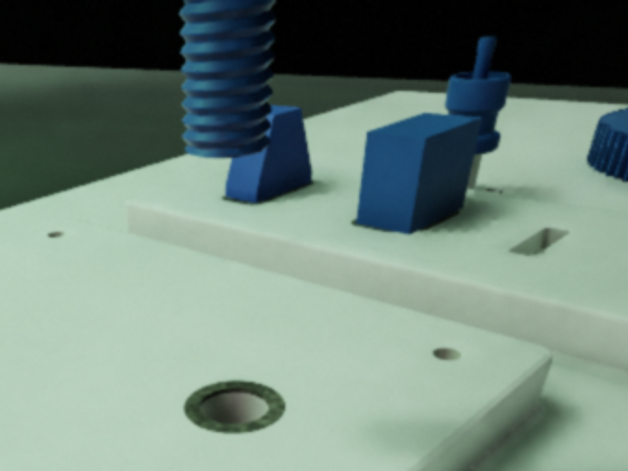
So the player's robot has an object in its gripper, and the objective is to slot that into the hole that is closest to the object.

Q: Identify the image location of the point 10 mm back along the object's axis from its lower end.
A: (226, 11)
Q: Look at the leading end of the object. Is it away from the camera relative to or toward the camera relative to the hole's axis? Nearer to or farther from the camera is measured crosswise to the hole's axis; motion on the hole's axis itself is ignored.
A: toward
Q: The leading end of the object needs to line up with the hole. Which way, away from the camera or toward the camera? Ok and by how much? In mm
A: away, 2.3 mm
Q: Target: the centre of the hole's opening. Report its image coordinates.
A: (234, 405)
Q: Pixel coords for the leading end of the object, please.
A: (226, 147)
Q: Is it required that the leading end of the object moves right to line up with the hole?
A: yes
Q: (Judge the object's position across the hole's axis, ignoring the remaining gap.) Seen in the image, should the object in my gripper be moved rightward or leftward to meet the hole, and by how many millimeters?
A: Rightward, 0.9 mm
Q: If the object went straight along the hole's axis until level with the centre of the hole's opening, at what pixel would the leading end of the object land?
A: (227, 414)
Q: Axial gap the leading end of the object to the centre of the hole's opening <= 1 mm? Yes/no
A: no
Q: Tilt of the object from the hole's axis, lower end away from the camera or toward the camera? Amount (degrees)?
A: away, 1°
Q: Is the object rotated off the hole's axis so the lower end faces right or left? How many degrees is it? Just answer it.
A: 0°
